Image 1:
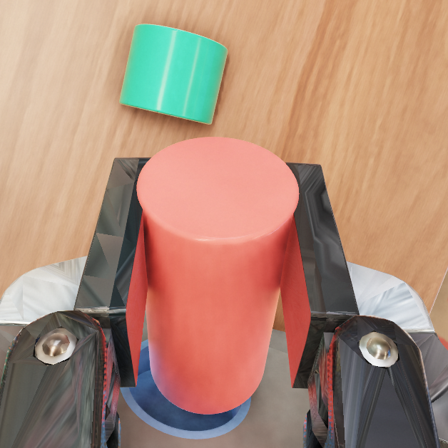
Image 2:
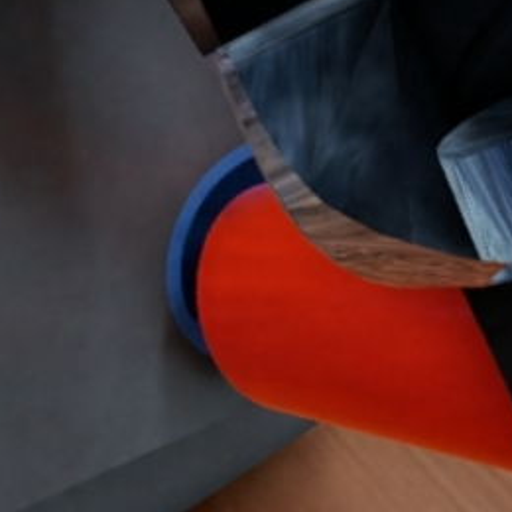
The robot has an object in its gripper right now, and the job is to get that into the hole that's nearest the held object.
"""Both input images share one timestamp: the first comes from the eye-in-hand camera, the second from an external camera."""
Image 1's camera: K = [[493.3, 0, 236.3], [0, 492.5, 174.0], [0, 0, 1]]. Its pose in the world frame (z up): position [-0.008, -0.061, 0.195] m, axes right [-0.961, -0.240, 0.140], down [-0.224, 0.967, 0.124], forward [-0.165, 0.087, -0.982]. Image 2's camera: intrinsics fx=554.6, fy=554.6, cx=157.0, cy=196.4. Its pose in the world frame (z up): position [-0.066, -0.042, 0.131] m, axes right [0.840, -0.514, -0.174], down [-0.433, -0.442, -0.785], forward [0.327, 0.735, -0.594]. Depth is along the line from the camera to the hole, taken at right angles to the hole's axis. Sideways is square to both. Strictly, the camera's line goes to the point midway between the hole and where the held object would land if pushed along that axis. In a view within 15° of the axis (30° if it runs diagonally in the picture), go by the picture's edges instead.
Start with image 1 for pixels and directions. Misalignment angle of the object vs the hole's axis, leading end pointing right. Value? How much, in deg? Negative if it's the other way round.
7.8
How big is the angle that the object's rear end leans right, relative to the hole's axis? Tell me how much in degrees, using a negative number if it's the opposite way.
-7.8
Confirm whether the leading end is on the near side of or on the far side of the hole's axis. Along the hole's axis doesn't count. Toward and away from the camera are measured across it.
far side
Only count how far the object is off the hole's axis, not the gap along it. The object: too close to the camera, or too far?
Too far
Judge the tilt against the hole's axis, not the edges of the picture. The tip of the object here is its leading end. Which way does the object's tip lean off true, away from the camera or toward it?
Away
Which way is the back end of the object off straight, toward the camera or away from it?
Toward the camera, by 20.9°.
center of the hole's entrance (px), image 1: (186, 380)
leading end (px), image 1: (207, 358)
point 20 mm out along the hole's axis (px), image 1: (205, 319)
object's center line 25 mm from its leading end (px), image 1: (211, 299)
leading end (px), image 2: (286, 292)
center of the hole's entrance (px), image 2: (272, 253)
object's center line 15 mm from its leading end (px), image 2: (380, 292)
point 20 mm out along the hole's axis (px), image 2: (382, 308)
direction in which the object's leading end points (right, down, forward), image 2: [-0.50, 0.15, 0.85]
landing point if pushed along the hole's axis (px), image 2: (253, 273)
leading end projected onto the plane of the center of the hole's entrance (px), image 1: (201, 379)
